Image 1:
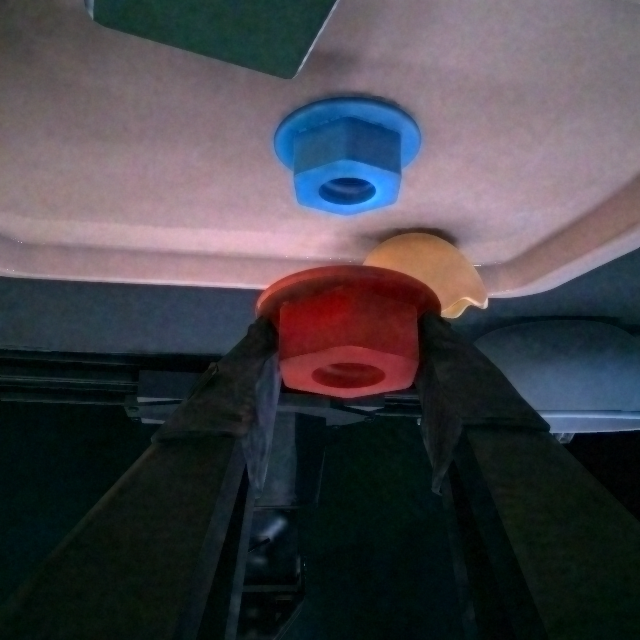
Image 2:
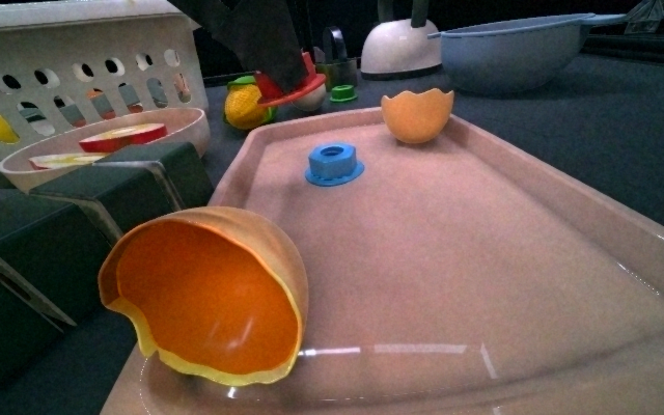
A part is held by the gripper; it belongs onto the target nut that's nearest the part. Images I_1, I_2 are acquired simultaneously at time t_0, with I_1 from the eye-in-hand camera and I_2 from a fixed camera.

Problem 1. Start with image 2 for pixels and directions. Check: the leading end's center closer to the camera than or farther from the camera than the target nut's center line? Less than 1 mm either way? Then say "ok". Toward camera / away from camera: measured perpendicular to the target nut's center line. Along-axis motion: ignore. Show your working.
Image 2: leading end at (292, 92), target nut at (331, 151)
Image 1: leading end at (347, 310), target nut at (347, 192)
Let g be the gap along the axis, d the offset away from image 2's camera, and s the offset to the right in image 2
s ≈ -15.1 mm
In image 2 it looks 29.0 mm out along the axis: 0.93 g + 0.37 d + 0.02 s = 29.0
In image 1 it looks 0.1 mm across the axis (right is positive): 0.99 d - 0.14 s = 0.1
Solving: g = 32.3 mm, d = -2.0 mm
So: Closer
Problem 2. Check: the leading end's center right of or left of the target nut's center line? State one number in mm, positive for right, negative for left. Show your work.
Leading end at (292, 92), target nut at (331, 151)
Gap along the axis ≈ 32.4 mm
Pushed straight on, it lands at (304, 156)
Its miss has a component of 27.7 px left
Scale that way ≈ 1.84 px/mm
Offset = 27.7 / 1.84 = 15.1 mm
So: -15.1
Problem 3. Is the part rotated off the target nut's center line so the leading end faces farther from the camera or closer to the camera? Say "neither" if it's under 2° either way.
neither
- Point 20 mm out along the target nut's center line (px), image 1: (347, 274)
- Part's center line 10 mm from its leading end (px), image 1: (347, 359)
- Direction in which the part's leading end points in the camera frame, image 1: [0.02, -0.90, 0.44]
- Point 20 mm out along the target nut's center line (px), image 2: (327, 113)
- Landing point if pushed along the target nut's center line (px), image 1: (347, 156)
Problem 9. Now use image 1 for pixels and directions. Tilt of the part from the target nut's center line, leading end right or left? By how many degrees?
0°
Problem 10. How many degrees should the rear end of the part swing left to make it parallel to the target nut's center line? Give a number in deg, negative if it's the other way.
0
